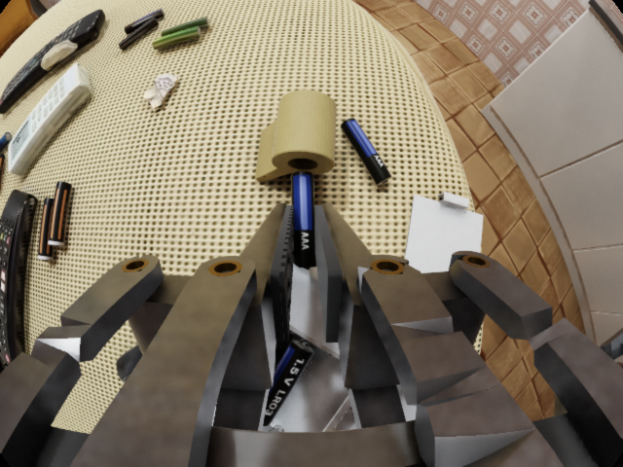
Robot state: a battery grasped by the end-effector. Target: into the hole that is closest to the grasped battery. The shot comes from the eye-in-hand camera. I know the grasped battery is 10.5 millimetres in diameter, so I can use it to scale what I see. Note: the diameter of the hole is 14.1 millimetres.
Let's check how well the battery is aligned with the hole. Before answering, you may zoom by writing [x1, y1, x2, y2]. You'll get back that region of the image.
[200, 130, 350, 280]
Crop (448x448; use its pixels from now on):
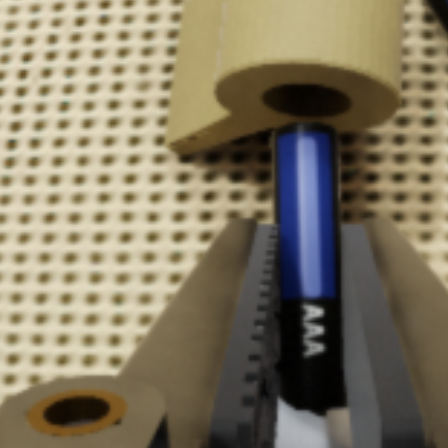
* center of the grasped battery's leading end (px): [304, 131]
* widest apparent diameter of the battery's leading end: 67 px
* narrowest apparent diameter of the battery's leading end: 24 px
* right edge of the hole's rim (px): [352, 105]
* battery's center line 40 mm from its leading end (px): [312, 388]
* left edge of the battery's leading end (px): [271, 131]
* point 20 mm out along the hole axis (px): [297, 226]
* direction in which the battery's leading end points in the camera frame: [-0.04, -0.99, 0.13]
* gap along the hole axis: 4.1 mm
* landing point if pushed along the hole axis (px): [306, 107]
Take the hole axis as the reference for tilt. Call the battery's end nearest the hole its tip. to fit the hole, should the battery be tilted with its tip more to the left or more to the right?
right
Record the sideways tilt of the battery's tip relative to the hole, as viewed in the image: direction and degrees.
Left, 6°
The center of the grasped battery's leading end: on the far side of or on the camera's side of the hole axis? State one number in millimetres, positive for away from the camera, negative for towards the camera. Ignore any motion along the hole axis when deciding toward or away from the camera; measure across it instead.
2.4
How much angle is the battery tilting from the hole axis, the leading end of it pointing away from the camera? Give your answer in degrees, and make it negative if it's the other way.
1
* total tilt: 6°
